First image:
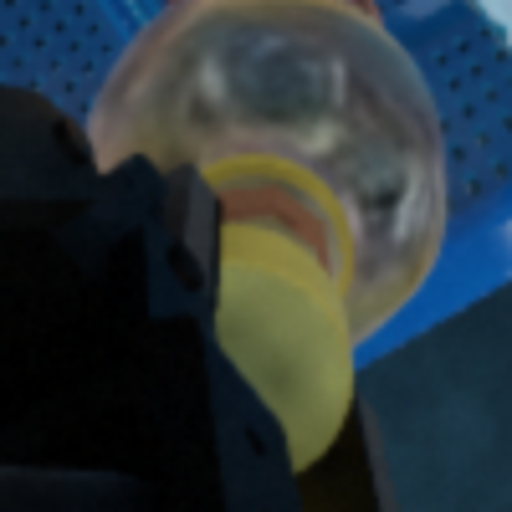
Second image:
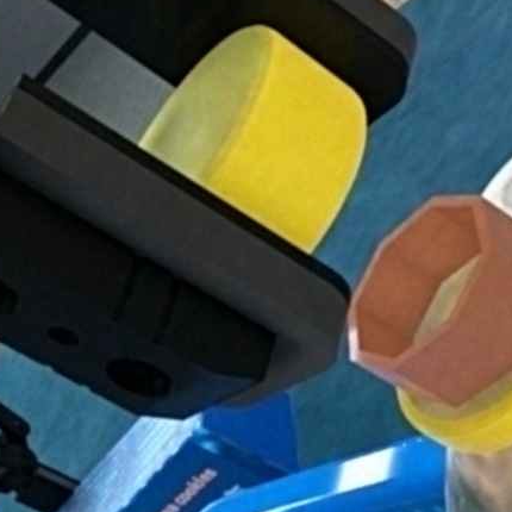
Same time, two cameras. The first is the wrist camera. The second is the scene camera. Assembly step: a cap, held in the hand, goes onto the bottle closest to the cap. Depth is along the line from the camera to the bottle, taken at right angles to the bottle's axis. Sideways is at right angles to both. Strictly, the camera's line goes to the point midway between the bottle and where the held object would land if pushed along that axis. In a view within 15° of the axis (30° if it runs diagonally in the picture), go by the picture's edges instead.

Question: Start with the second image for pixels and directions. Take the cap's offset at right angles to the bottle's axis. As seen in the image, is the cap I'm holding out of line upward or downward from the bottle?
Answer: downward
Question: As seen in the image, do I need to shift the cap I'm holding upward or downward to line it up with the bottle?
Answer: upward
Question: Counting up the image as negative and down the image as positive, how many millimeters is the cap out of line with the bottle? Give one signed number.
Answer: +2 mm
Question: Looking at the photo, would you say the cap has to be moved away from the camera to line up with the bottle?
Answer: Yes
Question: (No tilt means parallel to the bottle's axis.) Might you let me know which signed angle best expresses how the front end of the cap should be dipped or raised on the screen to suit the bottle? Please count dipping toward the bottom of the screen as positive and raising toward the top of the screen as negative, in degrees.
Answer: -2°
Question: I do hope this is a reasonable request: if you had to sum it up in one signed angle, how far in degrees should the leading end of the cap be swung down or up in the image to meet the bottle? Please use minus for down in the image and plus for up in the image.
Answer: +2°
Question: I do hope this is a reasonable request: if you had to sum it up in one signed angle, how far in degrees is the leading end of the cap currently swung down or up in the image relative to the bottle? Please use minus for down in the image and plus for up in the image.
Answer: -2°
